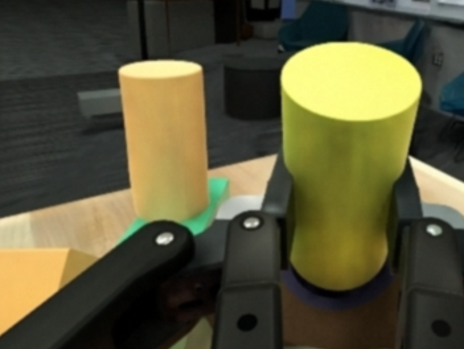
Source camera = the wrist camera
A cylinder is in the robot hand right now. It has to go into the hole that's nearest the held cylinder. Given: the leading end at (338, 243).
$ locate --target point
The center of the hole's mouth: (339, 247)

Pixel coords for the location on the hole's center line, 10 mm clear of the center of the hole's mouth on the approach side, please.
(337, 232)
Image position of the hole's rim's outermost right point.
(391, 238)
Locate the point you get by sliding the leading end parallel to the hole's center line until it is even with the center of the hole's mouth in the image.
(339, 253)
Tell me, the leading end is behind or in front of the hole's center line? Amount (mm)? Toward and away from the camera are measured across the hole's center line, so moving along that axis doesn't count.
in front, 3 mm
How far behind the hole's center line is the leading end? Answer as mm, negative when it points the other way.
-3
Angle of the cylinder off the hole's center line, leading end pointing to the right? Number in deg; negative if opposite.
-8
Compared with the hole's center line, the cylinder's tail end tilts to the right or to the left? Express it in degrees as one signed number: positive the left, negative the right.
-8
